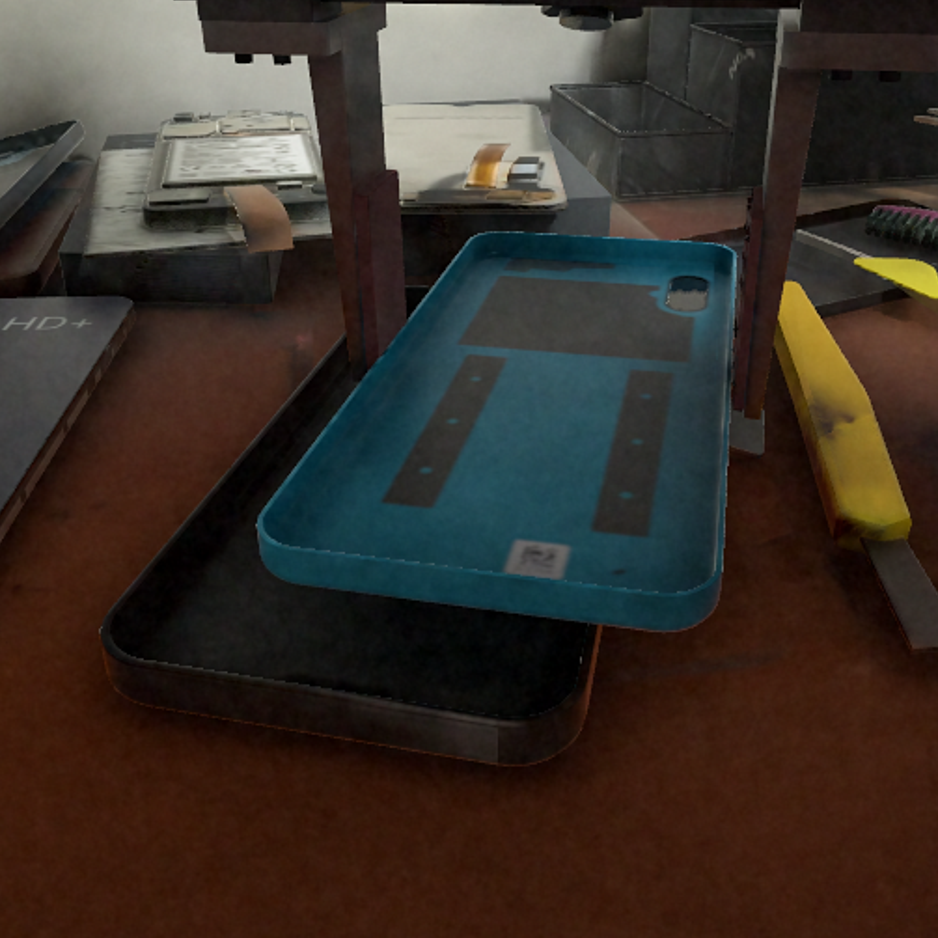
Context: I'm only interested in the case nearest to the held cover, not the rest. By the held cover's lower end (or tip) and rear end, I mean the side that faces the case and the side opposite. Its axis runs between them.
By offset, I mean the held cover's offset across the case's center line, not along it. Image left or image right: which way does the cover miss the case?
Image right

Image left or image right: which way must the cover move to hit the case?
Image left

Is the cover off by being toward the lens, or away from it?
Away from the lens, 6.9 mm.
